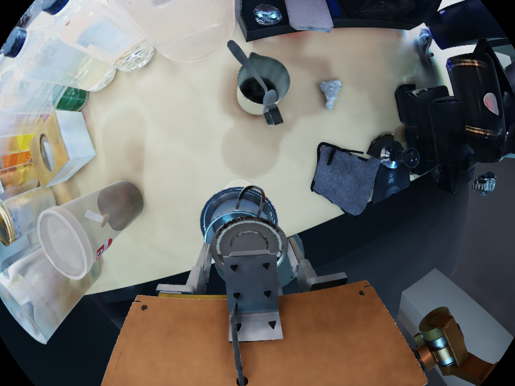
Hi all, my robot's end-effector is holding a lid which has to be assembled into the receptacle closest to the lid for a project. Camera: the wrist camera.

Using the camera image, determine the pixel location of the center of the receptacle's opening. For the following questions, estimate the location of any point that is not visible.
(238, 243)
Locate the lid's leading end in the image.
(249, 246)
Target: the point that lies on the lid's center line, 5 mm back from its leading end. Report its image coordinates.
(249, 249)
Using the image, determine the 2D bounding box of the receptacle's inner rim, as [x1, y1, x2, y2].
[206, 213, 270, 269]
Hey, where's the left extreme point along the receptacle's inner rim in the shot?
(206, 244)
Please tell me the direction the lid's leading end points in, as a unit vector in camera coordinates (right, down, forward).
[-0.07, -0.36, 0.93]
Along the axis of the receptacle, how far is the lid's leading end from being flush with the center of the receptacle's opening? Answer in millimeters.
5.8 mm
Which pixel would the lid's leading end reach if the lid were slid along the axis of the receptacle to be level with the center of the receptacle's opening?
(248, 243)
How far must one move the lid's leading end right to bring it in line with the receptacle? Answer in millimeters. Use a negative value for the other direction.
-10.2
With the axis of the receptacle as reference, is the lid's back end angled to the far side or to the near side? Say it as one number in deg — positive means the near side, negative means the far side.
-6
